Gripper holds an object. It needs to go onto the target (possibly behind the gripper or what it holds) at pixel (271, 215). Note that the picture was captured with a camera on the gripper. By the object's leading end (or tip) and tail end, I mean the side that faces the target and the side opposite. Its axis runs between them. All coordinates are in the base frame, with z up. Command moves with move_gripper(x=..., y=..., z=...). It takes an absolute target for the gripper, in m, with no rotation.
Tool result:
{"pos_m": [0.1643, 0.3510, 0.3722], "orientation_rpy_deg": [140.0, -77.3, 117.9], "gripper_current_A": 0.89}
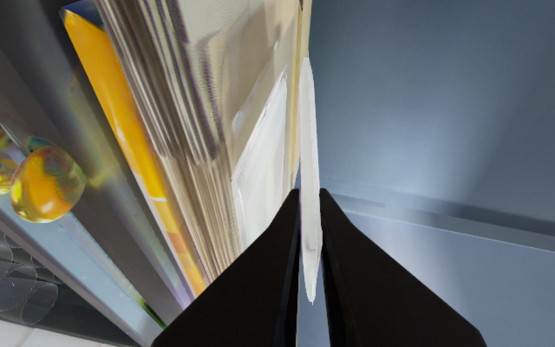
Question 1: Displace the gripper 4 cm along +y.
move_gripper(x=0.1643, y=0.3910, z=0.3722)
